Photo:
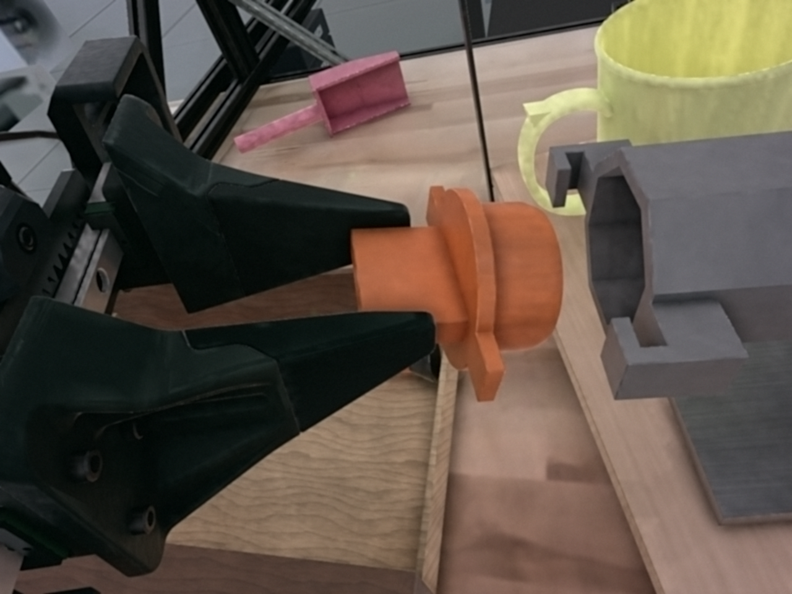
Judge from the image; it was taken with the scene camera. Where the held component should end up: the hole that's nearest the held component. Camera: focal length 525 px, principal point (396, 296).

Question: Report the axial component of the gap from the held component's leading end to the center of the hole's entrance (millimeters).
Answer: 20.3 mm
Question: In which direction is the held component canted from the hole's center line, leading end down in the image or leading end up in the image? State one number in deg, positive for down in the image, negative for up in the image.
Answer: 2
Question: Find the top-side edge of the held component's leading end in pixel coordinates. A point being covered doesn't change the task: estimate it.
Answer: (529, 205)
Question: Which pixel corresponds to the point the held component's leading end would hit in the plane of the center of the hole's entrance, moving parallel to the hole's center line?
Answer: (612, 269)
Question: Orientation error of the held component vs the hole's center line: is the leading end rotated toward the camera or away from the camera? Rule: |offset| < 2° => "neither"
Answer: away
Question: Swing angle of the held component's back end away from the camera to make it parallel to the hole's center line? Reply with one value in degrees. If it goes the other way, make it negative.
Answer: 13
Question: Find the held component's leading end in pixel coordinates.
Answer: (532, 275)
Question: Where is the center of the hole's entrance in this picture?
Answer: (612, 251)
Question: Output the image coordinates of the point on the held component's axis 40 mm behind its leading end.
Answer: (380, 283)
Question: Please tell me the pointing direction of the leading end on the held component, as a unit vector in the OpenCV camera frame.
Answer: [0.99, -0.06, 0.14]
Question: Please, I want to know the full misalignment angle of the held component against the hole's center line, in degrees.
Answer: 13°
